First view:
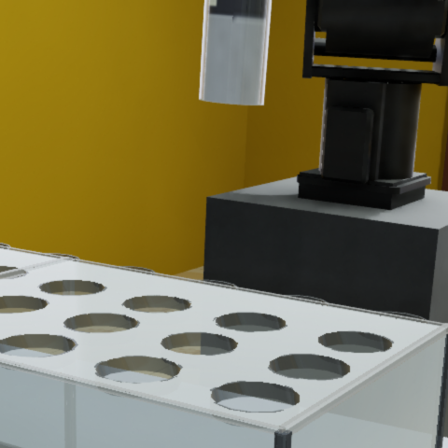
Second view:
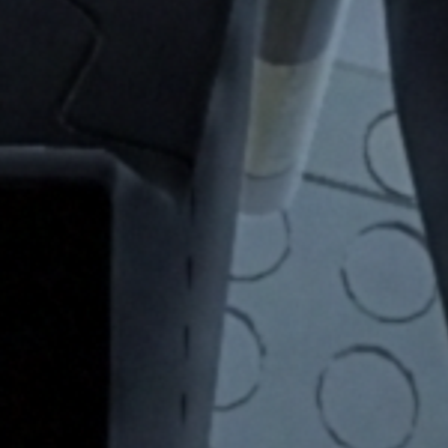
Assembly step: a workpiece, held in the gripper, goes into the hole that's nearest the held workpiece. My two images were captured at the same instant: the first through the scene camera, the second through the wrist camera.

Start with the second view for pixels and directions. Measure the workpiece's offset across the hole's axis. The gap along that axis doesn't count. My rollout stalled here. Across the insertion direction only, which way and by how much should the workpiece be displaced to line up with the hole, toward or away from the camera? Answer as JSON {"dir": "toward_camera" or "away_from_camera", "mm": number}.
{"dir": "away_from_camera", "mm": 5.0}
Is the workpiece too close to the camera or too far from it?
Too close
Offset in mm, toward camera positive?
5.0 mm
